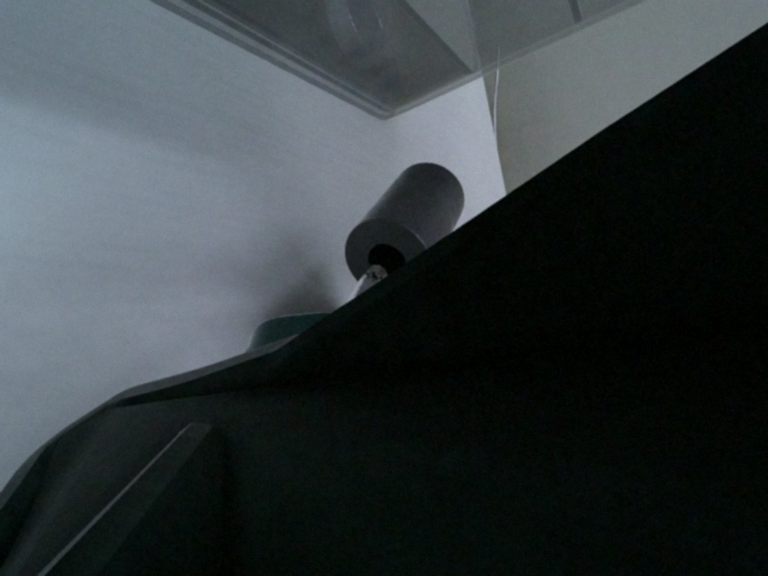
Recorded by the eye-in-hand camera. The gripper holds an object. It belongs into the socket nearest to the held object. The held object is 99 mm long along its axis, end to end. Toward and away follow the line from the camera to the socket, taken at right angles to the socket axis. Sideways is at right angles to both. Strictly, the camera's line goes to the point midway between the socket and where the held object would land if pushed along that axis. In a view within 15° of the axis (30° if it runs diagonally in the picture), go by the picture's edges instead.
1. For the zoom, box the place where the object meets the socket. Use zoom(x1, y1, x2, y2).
zoom(320, 210, 420, 310)
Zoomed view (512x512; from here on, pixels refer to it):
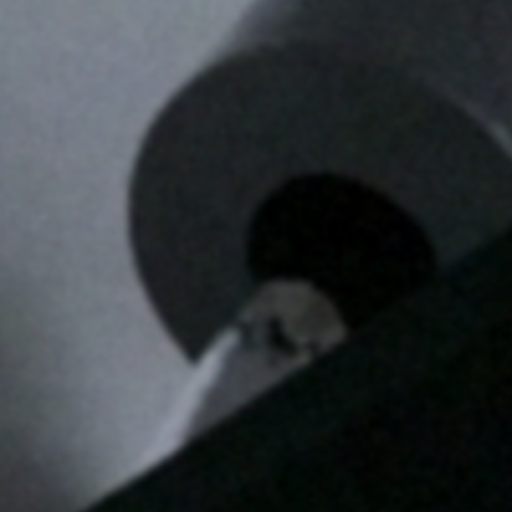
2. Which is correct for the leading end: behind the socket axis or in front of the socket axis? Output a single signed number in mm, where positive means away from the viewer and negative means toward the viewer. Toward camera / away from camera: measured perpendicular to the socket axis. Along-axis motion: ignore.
-0.1
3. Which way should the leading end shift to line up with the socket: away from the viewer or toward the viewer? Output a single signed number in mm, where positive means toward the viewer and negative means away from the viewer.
-0.1
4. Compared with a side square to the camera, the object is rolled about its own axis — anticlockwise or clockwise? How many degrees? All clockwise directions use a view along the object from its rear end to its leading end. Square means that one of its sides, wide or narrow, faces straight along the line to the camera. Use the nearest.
Clockwise, 4 degrees
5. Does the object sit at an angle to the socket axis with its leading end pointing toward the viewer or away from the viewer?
Away
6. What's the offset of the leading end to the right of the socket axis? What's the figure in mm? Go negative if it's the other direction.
-0.5
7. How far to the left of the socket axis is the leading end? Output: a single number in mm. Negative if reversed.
+0.5
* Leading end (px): (306, 301)
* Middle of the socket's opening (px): (341, 265)
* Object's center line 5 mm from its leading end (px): (280, 348)
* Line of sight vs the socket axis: 37 degrees
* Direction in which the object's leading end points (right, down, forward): [0.24, -0.50, 0.83]
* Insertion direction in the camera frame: [0.34, -0.55, 0.76]
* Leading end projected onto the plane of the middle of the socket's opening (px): (334, 258)
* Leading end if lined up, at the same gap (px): (313, 307)
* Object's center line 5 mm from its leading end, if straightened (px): (271, 354)
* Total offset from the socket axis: 0.5 mm
